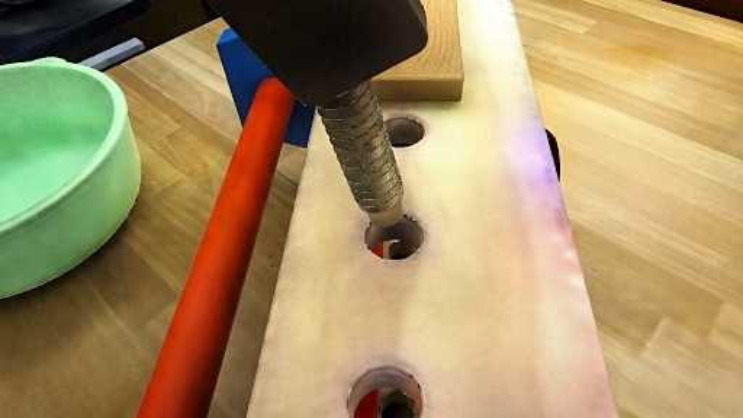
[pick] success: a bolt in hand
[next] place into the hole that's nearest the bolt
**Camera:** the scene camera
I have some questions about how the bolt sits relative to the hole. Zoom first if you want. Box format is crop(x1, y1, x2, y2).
crop(250, 60, 500, 310)
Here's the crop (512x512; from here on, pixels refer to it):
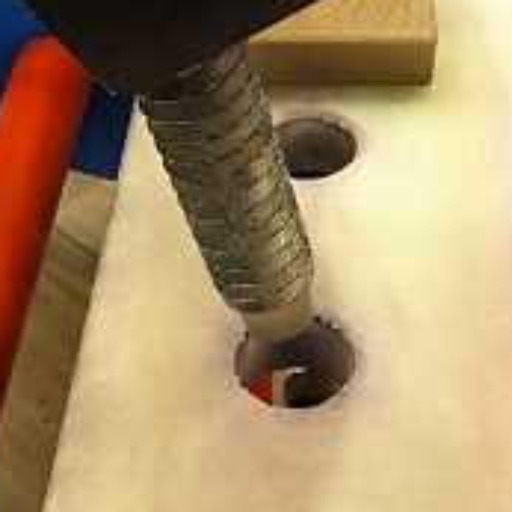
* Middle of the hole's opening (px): (294, 359)
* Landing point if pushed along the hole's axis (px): (281, 357)
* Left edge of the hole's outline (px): (235, 360)
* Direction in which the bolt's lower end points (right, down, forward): [0.25, 0.64, 0.73]
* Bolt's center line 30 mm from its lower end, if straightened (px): (272, 104)
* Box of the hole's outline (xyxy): [235, 315, 353, 406]
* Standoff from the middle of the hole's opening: 7.5 mm
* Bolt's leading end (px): (280, 316)
